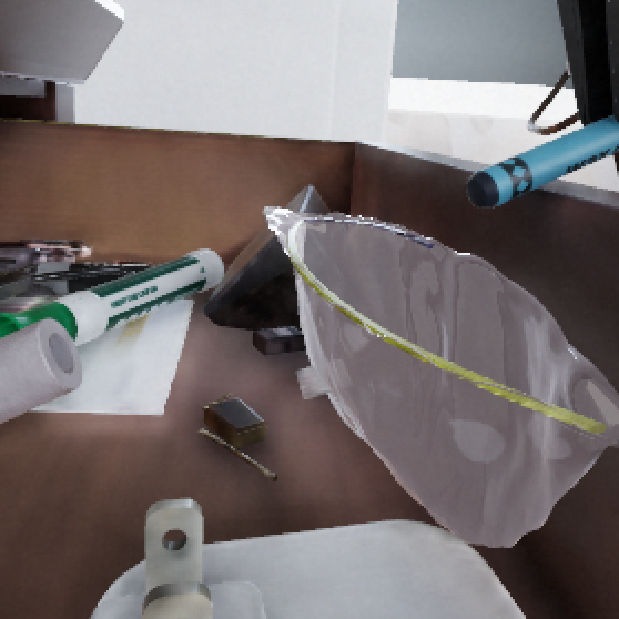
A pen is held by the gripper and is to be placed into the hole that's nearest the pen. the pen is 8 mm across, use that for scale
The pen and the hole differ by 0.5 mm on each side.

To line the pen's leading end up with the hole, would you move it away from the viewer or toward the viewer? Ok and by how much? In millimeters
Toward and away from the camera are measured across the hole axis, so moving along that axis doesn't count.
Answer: Away, 8 mm
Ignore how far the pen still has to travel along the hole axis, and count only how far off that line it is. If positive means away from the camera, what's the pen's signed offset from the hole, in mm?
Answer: -8 mm
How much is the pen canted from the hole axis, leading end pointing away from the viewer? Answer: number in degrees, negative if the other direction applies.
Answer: -19
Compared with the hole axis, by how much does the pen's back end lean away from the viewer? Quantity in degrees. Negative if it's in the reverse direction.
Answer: 19
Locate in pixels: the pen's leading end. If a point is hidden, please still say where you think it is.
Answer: (473, 194)
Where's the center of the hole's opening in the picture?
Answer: (62, 353)
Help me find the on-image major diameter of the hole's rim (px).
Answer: 44 px
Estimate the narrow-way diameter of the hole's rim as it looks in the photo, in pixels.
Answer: 19 px
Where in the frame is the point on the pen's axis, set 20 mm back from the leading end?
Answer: (547, 162)
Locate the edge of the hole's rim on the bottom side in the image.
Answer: (70, 373)
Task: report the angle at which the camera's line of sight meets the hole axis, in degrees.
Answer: 67°
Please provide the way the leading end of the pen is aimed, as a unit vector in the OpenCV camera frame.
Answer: [-0.86, 0.36, -0.36]
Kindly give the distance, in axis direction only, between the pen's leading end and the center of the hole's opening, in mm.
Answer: 89 mm
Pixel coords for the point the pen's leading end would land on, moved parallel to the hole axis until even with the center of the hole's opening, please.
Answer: (55, 382)
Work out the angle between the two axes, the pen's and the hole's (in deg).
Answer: 19°
